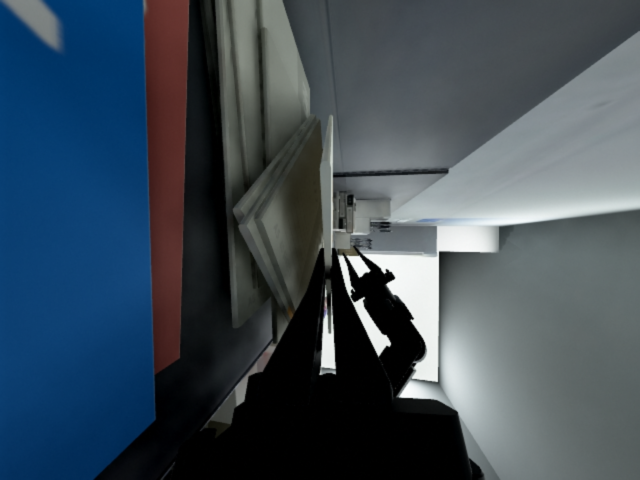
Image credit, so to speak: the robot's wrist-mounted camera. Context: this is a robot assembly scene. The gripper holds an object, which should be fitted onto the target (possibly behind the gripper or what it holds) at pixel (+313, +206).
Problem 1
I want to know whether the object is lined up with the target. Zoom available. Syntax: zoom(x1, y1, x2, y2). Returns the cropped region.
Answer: zoom(120, 80, 470, 430)
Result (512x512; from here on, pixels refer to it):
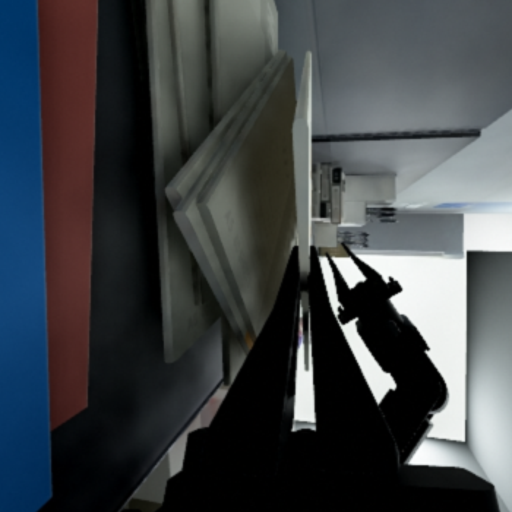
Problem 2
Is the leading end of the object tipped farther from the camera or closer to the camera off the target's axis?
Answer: Closer
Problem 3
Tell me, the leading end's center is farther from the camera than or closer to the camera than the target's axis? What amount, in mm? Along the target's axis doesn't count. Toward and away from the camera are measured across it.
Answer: Unclear from this view: probably between 12.0 mm closer and 10.0 mm farther. A closer look or another angle would help.
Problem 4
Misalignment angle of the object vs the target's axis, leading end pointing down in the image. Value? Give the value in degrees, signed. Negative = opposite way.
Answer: 1
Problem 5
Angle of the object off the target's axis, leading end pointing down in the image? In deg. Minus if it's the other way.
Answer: 1
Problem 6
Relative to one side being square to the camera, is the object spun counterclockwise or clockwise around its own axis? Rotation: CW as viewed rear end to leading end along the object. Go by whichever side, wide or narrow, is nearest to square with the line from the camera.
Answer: Counterclockwise
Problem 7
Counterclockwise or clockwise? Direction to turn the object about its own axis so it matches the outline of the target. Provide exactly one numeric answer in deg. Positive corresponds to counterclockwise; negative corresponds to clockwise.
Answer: 5
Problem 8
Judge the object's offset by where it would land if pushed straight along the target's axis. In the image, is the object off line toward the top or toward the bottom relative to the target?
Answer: Toward the top
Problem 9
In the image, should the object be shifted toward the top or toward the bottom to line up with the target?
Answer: Toward the bottom
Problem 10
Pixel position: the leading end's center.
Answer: (305, 181)
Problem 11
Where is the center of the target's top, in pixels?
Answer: (282, 184)
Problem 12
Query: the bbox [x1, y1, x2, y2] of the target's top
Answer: [206, 55, 303, 365]
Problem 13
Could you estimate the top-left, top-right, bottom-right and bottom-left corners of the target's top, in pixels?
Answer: (292, 55), (303, 179), (268, 365), (206, 204)
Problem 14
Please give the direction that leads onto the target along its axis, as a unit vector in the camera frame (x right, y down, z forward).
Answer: [-0.99, -0.02, 0.16]
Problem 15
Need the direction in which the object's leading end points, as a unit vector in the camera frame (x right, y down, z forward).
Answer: [-1.00, 0.01, 0.08]
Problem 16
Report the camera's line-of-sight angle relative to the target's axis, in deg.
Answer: 79 degrees
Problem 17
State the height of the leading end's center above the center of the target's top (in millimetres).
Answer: 15.1 mm
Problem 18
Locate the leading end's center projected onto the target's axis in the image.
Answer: (304, 184)
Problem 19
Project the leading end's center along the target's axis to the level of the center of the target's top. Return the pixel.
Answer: (284, 181)
